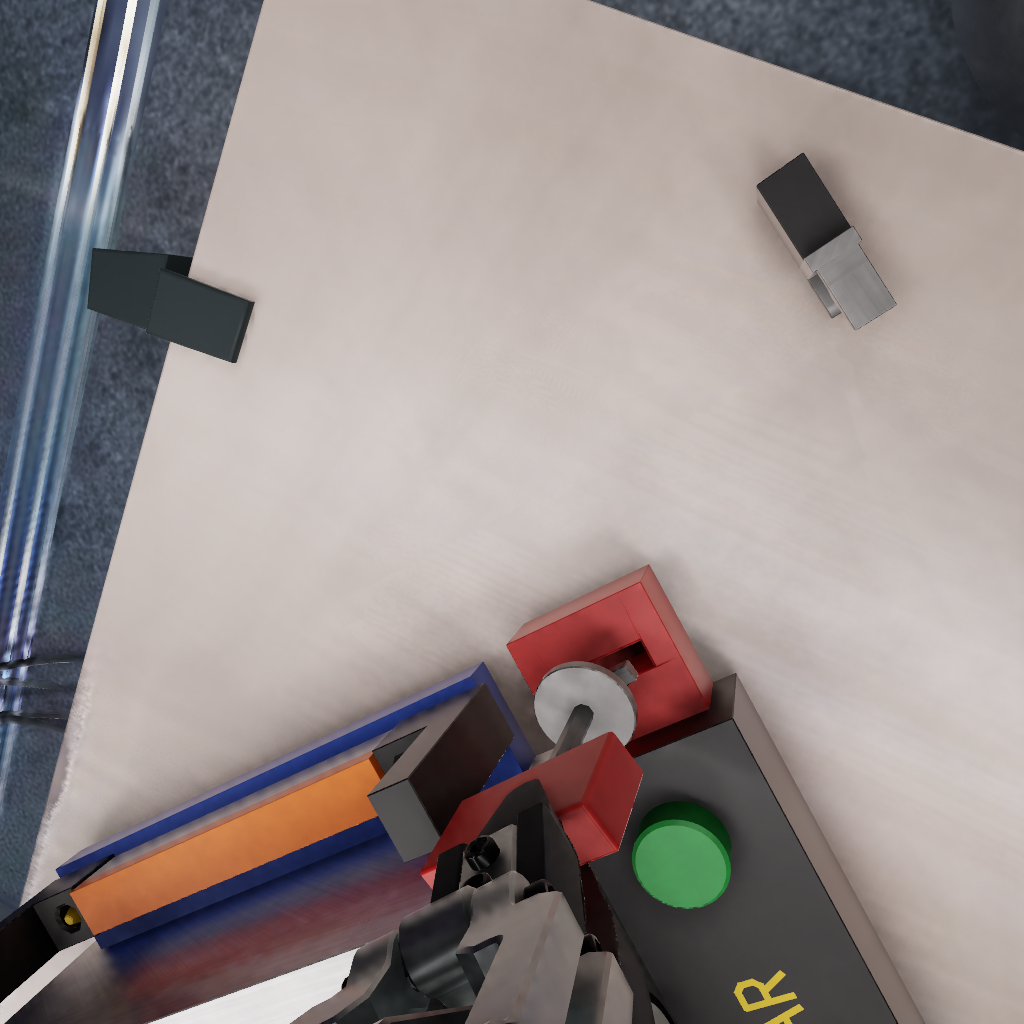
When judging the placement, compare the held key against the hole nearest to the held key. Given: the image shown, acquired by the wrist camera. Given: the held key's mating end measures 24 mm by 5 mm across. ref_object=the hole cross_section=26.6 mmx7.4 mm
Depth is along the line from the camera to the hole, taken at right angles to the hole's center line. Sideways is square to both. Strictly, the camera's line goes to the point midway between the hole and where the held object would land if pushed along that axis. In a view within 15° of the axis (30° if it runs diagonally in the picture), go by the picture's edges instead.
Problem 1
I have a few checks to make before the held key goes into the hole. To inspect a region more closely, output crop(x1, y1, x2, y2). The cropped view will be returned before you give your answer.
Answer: crop(460, 590, 730, 860)
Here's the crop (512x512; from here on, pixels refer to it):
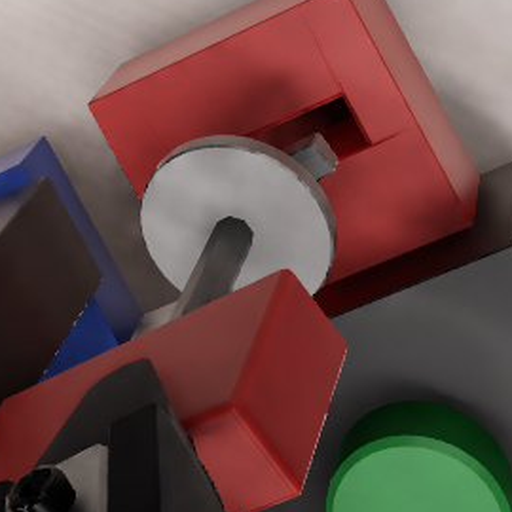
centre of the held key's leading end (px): (262, 174)
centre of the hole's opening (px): (271, 157)
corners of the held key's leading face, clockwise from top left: (187, 194), (320, 126), (340, 152), (206, 219)
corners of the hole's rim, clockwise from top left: (176, 169), (342, 95), (368, 144), (202, 216)
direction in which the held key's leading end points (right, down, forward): [0.33, -0.35, 0.88]
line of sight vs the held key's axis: 34 degrees
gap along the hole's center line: 6.2 mm
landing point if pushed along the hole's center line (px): (269, 157)
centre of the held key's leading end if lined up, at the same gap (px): (263, 173)

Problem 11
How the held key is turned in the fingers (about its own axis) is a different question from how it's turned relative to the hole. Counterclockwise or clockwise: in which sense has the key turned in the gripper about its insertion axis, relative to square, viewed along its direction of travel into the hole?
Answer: Counterclockwise

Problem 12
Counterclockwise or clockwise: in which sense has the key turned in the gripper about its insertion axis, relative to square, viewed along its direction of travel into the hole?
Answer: Counterclockwise

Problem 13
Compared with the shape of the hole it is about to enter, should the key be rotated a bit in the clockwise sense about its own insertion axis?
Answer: Yes

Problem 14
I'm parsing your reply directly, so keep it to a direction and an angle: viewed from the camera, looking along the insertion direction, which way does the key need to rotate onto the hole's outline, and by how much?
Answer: clockwise 6°

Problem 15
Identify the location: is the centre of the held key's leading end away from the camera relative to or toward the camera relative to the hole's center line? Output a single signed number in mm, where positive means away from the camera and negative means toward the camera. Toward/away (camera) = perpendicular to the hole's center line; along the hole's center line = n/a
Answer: 0.2

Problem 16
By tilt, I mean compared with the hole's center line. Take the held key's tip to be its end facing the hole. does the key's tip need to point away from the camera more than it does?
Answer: yes

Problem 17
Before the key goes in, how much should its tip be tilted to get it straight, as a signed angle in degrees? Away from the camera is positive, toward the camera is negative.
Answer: +10°

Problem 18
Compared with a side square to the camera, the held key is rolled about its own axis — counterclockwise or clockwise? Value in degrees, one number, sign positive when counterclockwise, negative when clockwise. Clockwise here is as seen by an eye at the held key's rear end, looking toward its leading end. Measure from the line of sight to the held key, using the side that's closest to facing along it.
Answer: -32
